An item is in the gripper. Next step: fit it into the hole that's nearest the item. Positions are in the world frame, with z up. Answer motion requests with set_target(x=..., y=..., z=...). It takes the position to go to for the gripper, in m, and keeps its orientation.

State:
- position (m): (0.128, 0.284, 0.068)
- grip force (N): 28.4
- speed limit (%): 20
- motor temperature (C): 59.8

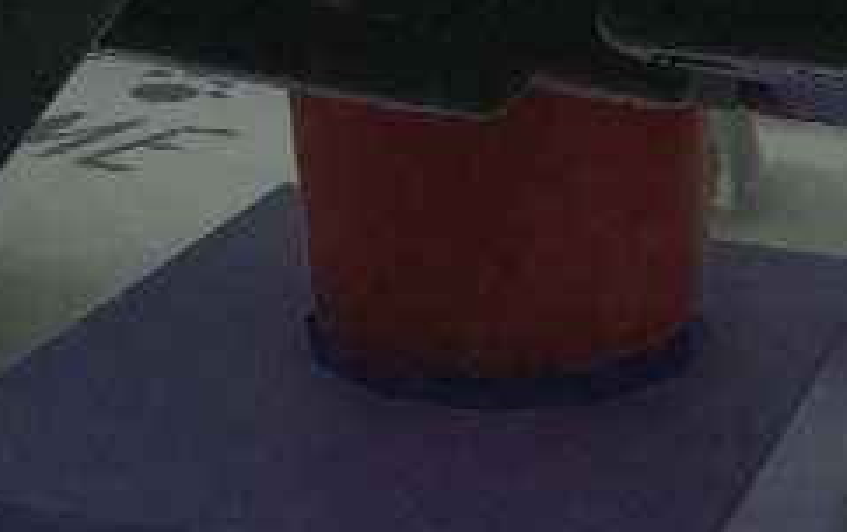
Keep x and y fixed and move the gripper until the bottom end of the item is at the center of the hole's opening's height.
set_target(x=0.128, y=0.284, z=0.064)
